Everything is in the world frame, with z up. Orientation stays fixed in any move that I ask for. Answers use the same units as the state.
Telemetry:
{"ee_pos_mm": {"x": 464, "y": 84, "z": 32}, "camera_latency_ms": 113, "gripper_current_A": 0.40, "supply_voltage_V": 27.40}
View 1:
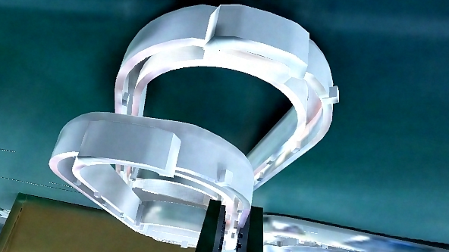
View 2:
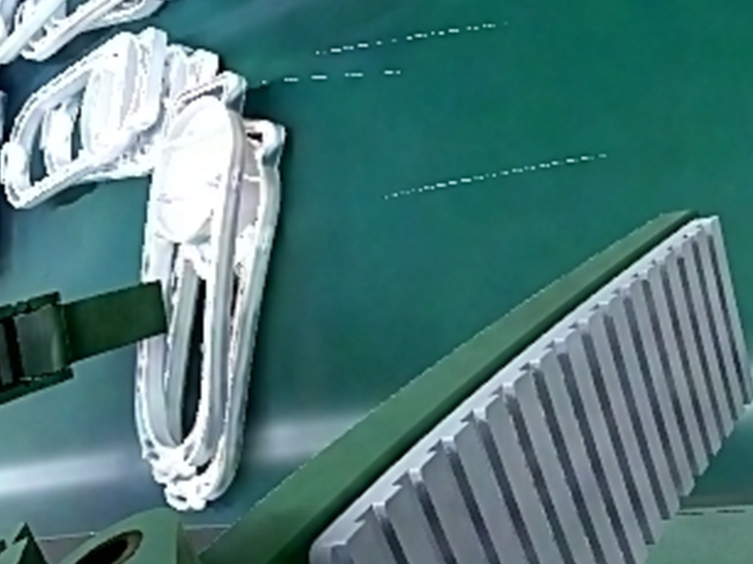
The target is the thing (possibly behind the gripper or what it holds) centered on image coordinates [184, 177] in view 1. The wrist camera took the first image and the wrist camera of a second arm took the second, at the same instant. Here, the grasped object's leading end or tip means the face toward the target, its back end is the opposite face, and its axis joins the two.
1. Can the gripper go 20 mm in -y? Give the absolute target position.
{"x": 464, "y": 64, "z": 32}
